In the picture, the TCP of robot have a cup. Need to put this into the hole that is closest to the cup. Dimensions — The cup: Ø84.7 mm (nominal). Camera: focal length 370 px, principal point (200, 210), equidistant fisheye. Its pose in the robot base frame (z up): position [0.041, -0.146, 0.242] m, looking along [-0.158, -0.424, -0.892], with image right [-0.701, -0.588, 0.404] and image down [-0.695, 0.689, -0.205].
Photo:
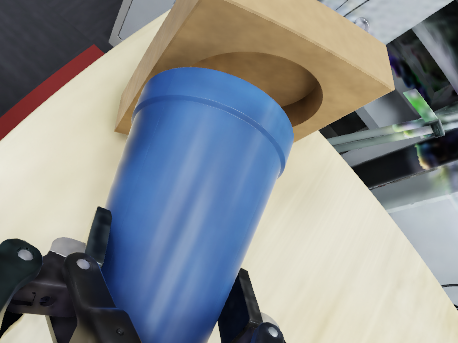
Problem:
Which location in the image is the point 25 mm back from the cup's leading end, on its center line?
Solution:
(200, 162)
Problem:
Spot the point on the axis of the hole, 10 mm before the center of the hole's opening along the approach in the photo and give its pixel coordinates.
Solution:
(248, 113)
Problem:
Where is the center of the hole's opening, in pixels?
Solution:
(248, 98)
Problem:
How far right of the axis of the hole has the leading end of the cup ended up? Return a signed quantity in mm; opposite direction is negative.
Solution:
-17.6
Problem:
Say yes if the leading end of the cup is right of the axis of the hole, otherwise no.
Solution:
no
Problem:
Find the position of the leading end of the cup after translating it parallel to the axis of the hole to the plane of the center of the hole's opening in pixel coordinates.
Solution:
(218, 89)
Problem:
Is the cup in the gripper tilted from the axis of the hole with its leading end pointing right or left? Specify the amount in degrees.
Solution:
13° right
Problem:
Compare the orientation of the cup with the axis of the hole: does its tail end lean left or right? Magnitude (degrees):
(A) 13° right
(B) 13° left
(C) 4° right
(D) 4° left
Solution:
B
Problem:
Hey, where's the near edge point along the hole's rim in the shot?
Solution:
(254, 52)
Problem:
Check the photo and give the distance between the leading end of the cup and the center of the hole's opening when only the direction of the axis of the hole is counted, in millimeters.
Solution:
21.8
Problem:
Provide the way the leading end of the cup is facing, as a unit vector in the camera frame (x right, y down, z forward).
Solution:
[0.32, -0.89, 0.33]
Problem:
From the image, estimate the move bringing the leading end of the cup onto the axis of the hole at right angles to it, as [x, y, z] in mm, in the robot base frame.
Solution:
[-15.9, -11.0, 0.7]
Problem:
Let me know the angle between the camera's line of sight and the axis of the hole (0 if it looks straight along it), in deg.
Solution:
57
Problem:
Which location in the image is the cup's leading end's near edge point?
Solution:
(216, 69)
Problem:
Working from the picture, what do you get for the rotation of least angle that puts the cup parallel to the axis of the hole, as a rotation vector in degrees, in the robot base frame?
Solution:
[1, 1, 14]
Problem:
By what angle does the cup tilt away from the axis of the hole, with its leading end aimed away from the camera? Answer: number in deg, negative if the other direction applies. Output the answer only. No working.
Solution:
6
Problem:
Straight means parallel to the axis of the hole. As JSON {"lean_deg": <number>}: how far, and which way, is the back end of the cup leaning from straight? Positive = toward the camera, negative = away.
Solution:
{"lean_deg": 6}
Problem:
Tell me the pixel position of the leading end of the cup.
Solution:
(215, 123)
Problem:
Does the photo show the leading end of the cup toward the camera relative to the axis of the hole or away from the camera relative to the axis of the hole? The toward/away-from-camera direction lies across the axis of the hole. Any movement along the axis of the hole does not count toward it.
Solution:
toward
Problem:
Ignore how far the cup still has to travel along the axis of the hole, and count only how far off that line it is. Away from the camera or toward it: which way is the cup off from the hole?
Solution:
toward
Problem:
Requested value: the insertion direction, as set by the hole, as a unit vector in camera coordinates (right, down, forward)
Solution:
[0.08, -0.96, 0.26]
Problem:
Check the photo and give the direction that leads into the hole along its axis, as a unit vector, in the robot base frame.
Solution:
[0.57, -0.82, 0.00]
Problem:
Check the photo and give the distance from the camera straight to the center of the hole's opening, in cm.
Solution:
21.6 cm
